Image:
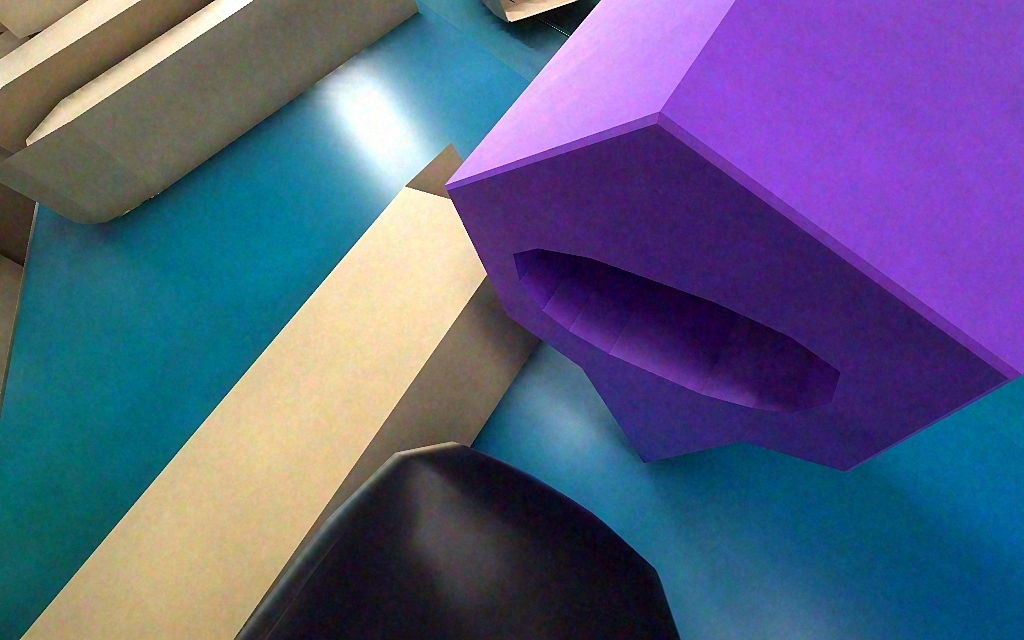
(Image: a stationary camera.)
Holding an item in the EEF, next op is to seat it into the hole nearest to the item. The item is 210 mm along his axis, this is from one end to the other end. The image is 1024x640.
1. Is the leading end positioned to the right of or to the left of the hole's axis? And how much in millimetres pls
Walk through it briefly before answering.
Leading end at [554, 496], hole at [648, 333]
Gap along the axis ≈ 31.3 mm
Pushed straight in, it lands at [646, 332]
Its miss has a component of 2.0 px left
Scale that way ≈ 6.0 px/mm
Offset = 2.0 / 6.0 = 0.3 mm
Answer: left, 0.3 mm
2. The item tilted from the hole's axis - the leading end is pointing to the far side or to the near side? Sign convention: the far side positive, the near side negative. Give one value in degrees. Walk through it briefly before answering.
Leading end at [554, 496]
10 mm back along its center line: [519, 558]
If it were straight, that would be at [519, 558]
The difference has a component of 0.6 px to the near side
At about 0.6 px/mm, that's 0.6 / 0.6 = 1.0 mm
Its tail end leans asin(1.0 / 10) = 6° that way, so its leading end points to the far side
Answer: +6
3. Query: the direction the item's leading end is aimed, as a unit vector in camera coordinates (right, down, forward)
[0.55, -0.73, 0.41]
